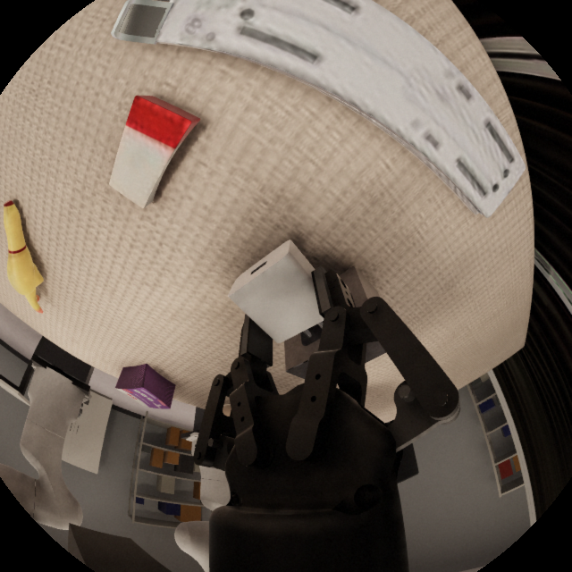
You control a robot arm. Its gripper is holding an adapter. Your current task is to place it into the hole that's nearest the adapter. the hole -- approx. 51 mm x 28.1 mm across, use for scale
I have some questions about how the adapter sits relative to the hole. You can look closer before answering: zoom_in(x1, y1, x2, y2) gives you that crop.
zoom_in(230, 250, 400, 420)
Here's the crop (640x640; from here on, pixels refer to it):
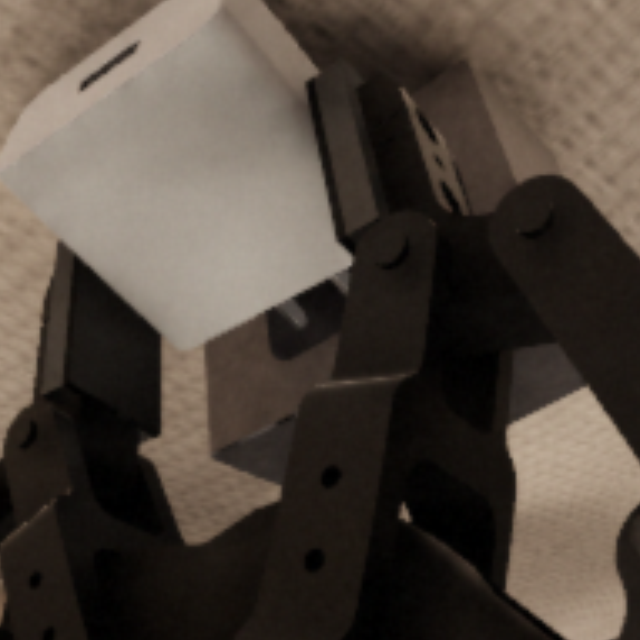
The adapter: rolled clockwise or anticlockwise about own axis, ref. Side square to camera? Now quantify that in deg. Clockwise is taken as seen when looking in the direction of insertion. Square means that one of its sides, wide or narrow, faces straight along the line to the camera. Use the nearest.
Clockwise, 27°
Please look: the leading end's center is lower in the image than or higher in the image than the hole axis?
Lower
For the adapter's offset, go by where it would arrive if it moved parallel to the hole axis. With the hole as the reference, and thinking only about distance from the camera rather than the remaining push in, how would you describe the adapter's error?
Closer to the camera than the target
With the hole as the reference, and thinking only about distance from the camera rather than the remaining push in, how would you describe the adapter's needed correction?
Further from the camera
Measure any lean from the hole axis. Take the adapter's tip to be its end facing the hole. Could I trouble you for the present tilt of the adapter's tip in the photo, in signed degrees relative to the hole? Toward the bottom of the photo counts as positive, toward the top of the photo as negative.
+12°
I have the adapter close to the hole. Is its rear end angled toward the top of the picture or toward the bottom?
Top
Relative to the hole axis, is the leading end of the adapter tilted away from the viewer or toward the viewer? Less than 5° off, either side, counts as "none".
Toward
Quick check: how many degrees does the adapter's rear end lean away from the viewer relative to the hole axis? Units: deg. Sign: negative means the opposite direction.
8
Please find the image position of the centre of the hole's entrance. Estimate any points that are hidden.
(361, 257)
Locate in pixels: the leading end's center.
(330, 310)
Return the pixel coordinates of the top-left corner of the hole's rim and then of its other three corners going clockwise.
(260, 262), (449, 140), (484, 248), (271, 369)
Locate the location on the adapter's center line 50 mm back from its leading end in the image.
(164, 130)
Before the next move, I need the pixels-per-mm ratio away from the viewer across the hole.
3.4
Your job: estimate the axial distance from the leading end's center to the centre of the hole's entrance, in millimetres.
2.9 mm
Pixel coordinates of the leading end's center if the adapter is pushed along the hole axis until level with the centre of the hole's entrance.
(339, 316)
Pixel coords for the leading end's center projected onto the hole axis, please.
(352, 250)
